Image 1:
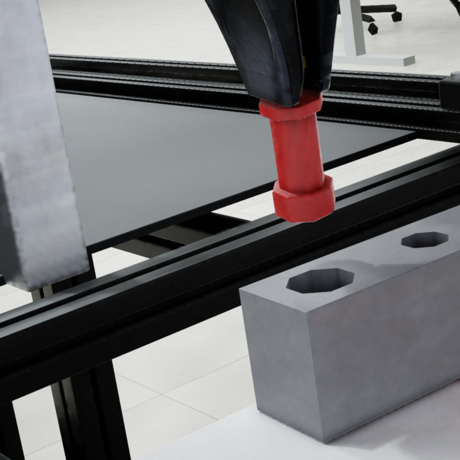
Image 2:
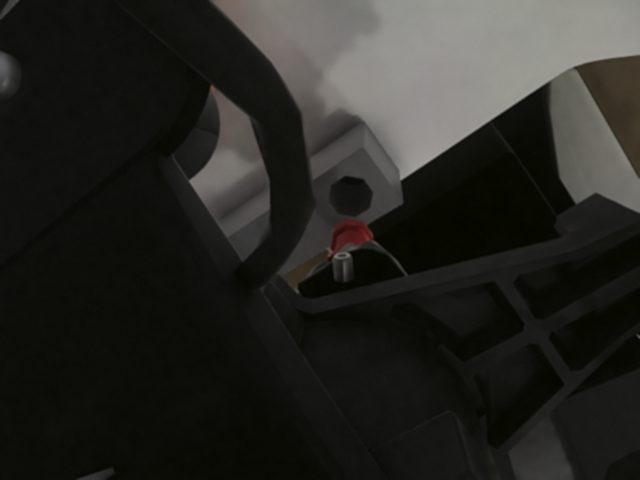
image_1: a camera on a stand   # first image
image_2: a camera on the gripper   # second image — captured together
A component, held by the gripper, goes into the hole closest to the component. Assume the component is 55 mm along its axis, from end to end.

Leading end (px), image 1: [306, 210]
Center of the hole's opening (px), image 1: [320, 280]
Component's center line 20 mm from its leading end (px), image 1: [298, 154]
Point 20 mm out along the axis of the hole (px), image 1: [312, 221]
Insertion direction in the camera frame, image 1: [0.15, 0.95, 0.29]
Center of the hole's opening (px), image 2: [350, 196]
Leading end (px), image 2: [351, 237]
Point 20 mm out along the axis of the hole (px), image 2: [349, 214]
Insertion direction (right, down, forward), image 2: [0.09, -0.50, 0.86]
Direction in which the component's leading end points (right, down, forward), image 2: [0.09, -0.33, 0.94]
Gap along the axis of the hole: 20.4 mm
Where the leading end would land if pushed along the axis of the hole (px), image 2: [353, 218]
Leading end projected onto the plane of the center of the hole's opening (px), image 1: [313, 268]

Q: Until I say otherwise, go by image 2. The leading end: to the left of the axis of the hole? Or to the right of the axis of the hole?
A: Right

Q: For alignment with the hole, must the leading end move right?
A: No

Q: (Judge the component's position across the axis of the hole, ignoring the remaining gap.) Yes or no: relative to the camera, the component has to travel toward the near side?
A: Yes

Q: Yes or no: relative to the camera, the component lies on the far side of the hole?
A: Yes

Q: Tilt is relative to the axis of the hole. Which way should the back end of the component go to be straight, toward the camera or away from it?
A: Away from the camera, by 11°.
